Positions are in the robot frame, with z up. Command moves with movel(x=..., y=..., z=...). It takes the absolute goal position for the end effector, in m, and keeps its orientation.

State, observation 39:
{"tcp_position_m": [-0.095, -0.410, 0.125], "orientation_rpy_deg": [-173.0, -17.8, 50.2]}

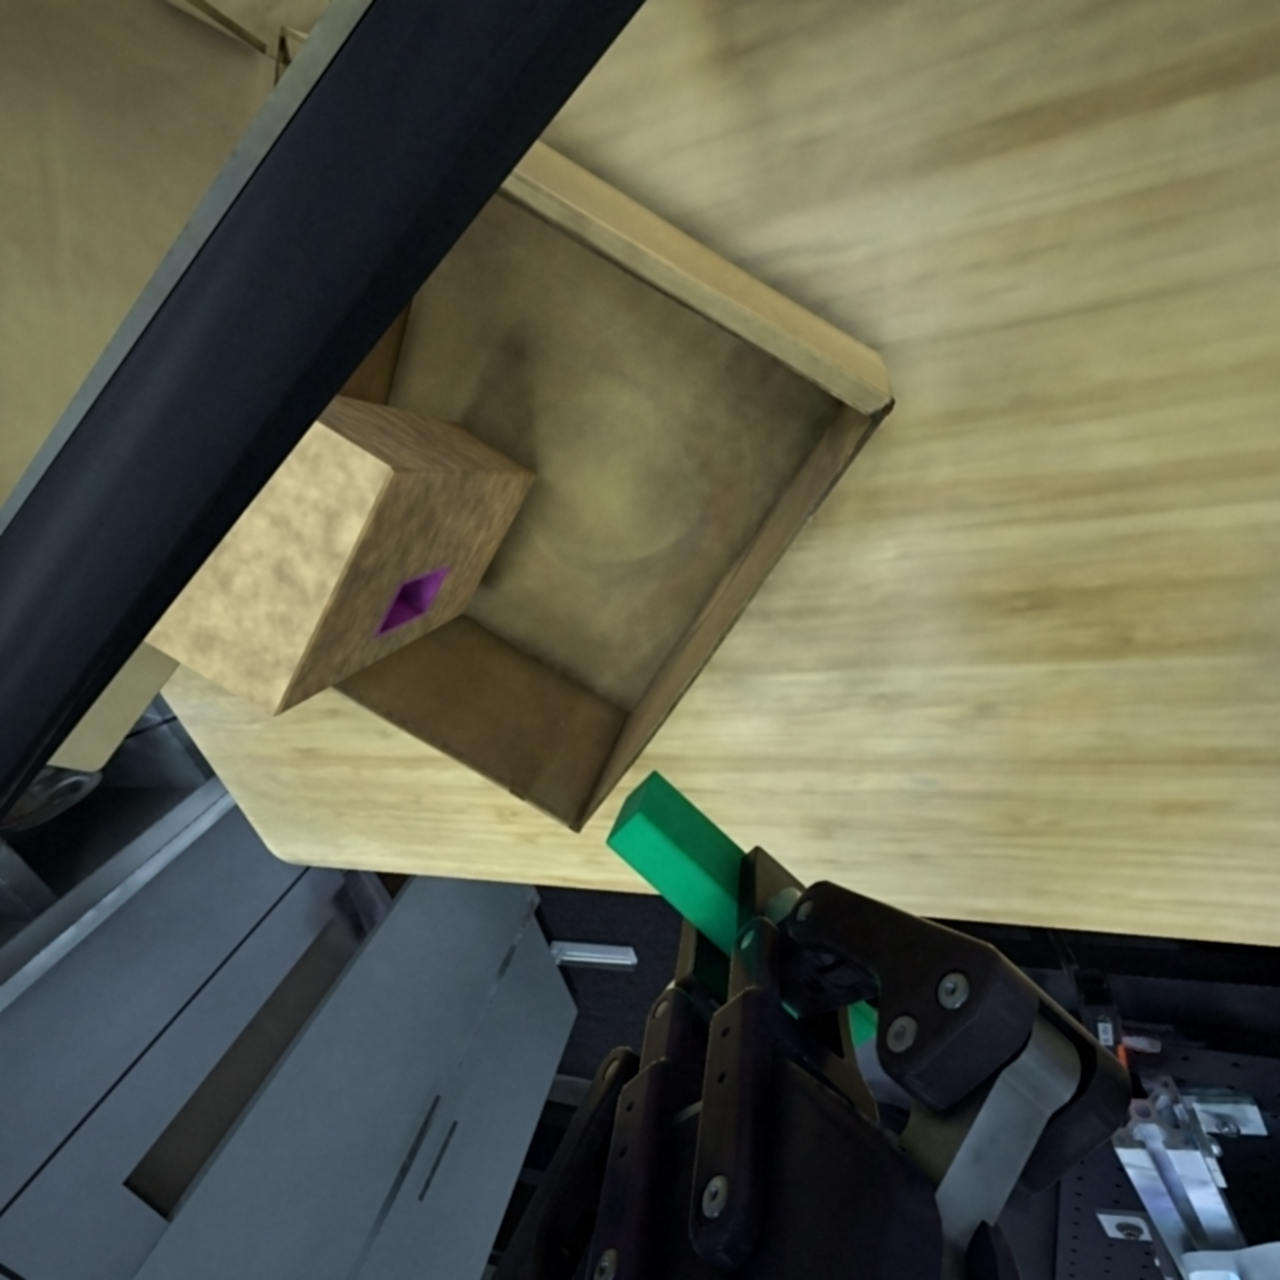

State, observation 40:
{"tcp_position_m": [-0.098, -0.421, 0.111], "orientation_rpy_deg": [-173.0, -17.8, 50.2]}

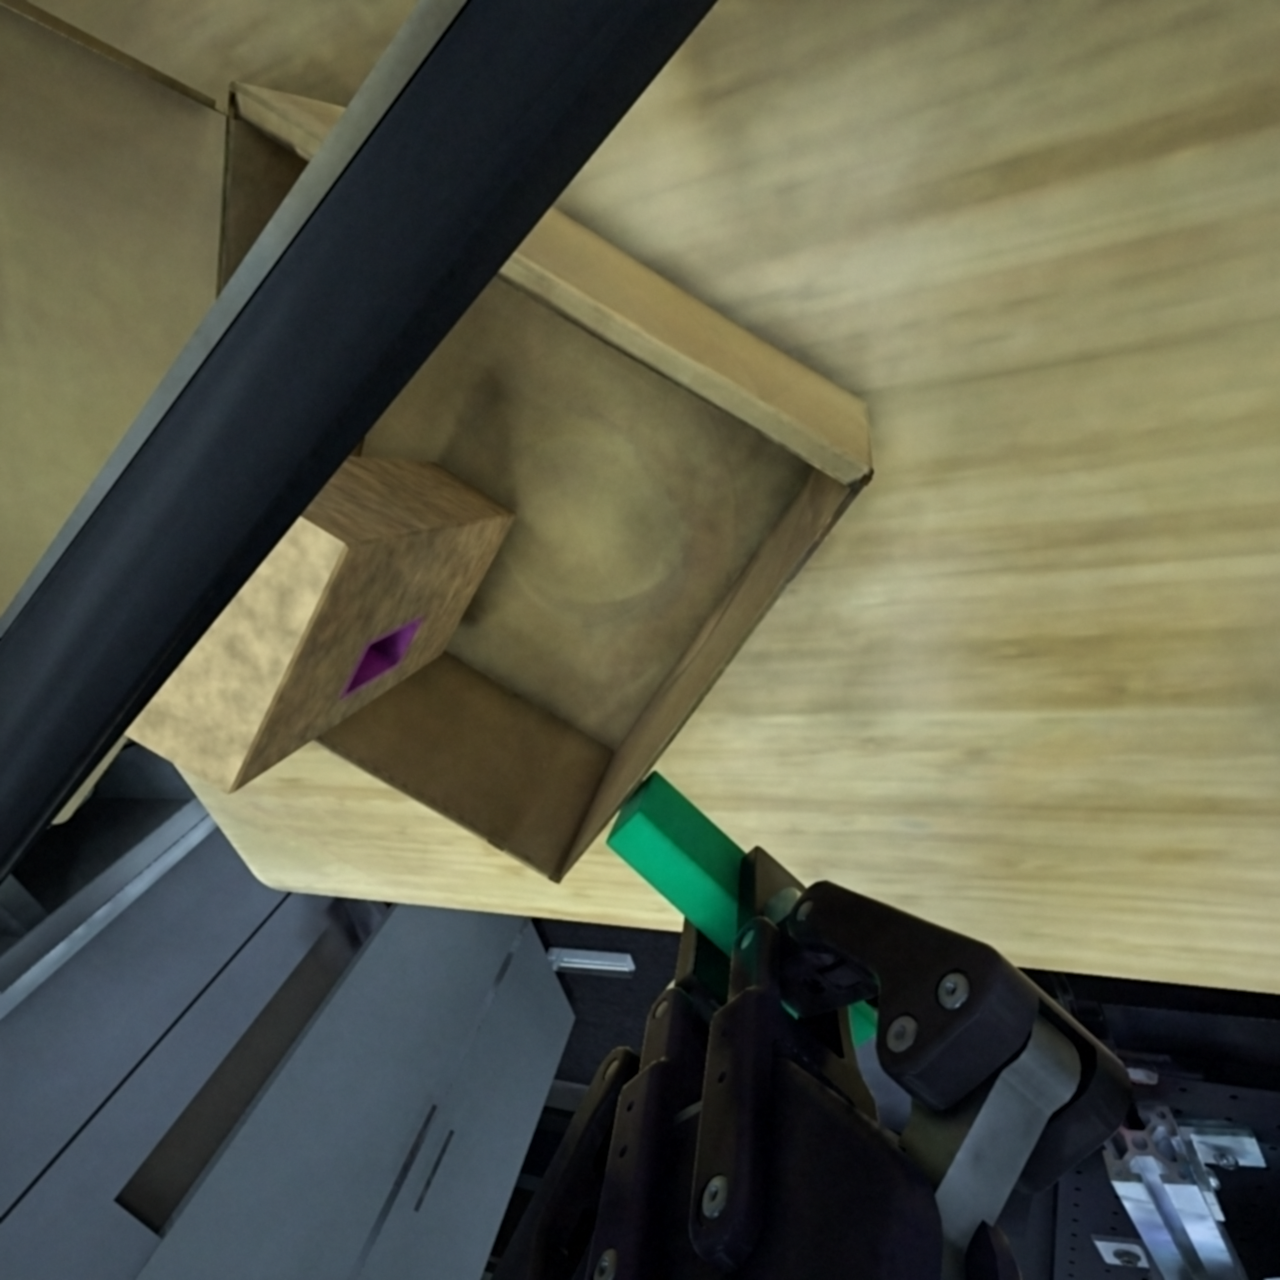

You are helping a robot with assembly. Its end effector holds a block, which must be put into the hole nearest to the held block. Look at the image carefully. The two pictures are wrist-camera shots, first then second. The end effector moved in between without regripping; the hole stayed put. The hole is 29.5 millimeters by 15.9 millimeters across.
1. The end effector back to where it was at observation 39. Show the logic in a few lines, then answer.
Now at [-0.098, -0.421, 0.111]
Move by [0.003, 0.011, 0.014]
x: -0.098 + 0.003 = -0.095
y: -0.421 + 0.011 = -0.410
z: 0.111 + 0.014 = 0.125
Answer: movel(x=-0.095, y=-0.410, z=0.125)
